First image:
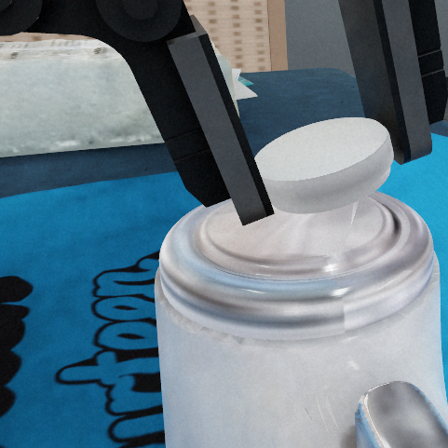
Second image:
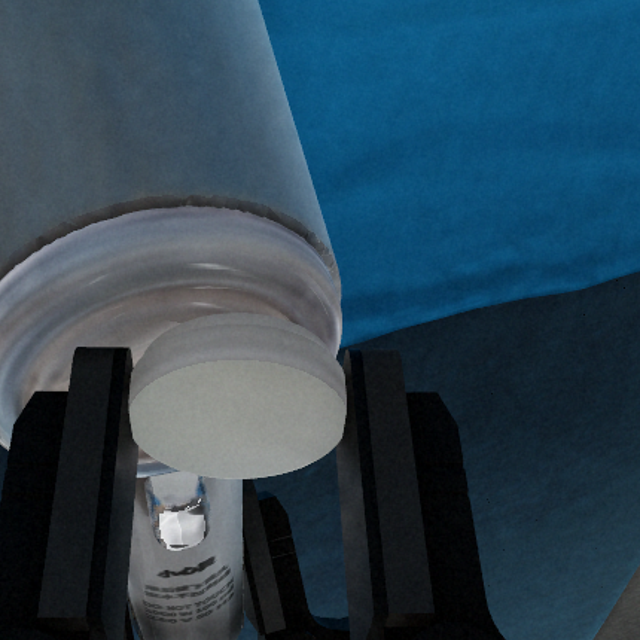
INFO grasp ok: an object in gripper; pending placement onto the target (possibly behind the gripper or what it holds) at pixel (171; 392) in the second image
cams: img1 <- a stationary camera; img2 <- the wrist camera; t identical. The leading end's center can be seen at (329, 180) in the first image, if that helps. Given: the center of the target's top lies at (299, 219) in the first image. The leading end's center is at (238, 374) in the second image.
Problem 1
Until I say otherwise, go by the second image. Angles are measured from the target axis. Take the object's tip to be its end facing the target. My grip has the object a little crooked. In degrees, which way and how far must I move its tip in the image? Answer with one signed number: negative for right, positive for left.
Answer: 15°
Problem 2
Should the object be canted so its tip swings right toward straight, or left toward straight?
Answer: Left
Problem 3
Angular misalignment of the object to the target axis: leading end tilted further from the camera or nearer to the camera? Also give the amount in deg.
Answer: 2 deg further
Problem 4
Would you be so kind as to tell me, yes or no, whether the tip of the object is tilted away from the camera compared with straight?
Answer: Yes
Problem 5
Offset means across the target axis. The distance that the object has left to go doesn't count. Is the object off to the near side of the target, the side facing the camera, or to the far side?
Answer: near
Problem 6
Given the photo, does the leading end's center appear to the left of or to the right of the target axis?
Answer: right
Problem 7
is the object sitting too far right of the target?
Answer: yes
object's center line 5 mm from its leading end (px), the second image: (238, 404)
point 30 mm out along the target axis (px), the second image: (221, 579)
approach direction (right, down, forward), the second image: [-0.29, -0.76, 0.58]
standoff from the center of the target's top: 0.0046 m
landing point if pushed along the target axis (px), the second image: (230, 348)
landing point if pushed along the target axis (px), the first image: (330, 199)
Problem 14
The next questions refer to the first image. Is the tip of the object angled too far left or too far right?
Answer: Too far right
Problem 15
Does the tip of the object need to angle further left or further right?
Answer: Further left
